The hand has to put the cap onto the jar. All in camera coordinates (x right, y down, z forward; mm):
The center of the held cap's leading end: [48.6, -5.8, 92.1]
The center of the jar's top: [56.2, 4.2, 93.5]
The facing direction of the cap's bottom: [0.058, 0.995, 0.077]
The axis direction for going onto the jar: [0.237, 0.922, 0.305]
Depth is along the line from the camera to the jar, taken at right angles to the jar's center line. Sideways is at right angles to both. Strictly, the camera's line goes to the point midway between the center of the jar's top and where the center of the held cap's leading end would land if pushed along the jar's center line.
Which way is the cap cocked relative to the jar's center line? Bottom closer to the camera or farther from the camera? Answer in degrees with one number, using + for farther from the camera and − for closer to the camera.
-17
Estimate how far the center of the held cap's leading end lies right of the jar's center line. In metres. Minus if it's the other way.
-0.0053
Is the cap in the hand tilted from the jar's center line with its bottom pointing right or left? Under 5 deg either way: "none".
none
